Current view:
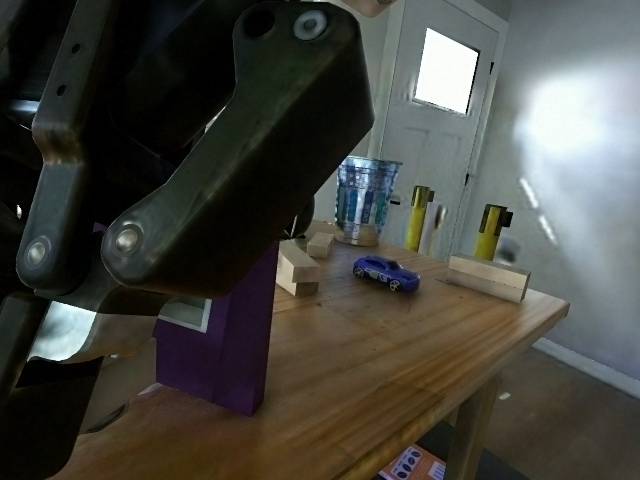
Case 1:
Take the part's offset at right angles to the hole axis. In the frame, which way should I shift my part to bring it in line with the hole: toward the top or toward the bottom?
top
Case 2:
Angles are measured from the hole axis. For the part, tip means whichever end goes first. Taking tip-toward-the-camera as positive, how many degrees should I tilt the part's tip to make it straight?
-5 degrees
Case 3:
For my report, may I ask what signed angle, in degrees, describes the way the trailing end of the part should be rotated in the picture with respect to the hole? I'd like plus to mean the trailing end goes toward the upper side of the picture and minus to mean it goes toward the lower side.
+9°
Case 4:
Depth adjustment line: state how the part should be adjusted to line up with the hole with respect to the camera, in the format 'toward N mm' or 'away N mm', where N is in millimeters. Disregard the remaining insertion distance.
toward 7.1 mm
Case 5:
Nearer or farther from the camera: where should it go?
nearer
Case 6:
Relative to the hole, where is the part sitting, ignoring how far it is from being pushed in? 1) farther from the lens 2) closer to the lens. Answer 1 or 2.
1
